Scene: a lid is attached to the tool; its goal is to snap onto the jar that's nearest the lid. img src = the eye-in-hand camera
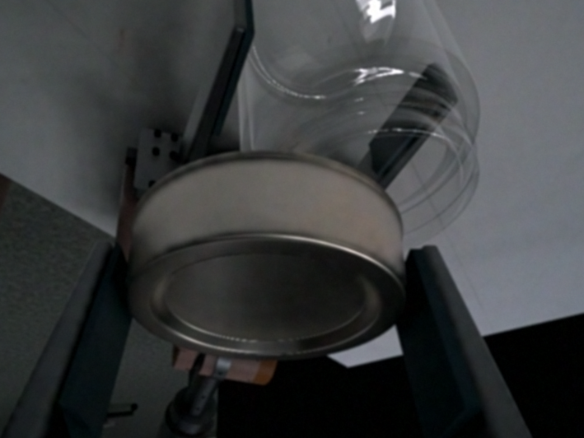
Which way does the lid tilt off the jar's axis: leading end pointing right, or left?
Right

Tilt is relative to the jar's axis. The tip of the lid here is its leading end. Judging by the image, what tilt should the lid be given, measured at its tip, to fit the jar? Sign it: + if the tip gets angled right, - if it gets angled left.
-4°

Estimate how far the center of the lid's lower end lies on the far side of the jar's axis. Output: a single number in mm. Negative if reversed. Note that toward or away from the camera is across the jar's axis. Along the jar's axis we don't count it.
-7.4

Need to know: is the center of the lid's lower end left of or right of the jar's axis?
Left

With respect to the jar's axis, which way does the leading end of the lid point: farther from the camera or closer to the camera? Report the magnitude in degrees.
1° farther

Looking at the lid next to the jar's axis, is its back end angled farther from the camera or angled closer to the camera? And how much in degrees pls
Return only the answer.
1° closer

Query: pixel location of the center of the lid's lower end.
(265,250)

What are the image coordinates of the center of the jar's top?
(368,210)

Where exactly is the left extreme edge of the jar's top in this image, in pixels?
(268,228)

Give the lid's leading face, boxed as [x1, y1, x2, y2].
[130, 147, 402, 307]

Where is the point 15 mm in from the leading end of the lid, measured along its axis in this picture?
(264,297)

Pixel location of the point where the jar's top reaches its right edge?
(478,191)

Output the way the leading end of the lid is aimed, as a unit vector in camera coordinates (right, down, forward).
[0.03, -0.87, 0.49]

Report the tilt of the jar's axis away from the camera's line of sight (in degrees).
53

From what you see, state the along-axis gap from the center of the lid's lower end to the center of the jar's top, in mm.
12.9

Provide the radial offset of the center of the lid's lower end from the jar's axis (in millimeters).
31.9
